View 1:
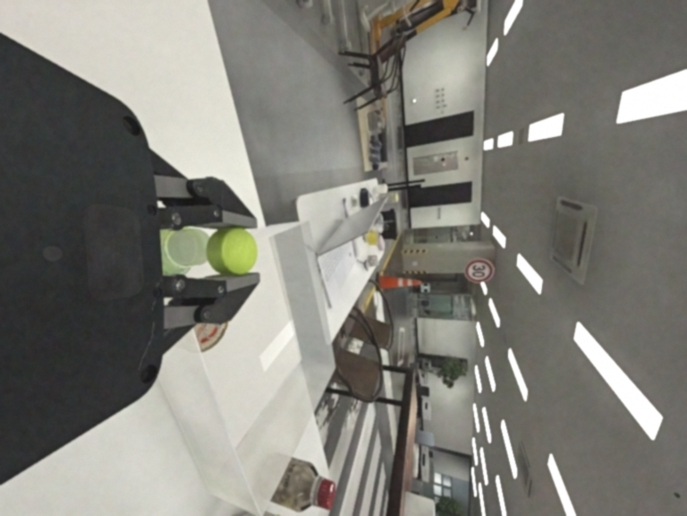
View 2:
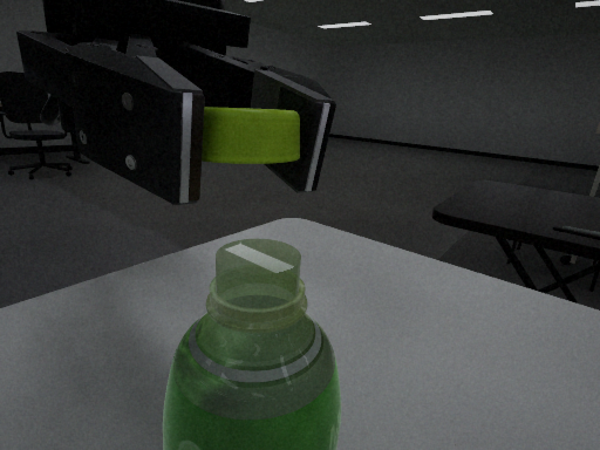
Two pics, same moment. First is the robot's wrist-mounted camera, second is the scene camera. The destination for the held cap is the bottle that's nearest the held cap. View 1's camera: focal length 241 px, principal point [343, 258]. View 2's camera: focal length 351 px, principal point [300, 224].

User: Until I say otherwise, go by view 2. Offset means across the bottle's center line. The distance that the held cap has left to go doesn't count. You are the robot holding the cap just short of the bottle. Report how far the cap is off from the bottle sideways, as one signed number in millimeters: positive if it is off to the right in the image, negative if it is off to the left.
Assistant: -4.7 mm
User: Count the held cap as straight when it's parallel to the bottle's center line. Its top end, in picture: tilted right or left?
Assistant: left
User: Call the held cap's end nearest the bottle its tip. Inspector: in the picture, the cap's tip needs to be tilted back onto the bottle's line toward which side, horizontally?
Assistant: Left
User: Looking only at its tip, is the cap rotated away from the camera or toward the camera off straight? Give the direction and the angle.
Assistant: Toward the camera, 3°
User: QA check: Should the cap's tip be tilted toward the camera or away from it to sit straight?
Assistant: The tip should be tilted 3° away from the camera.
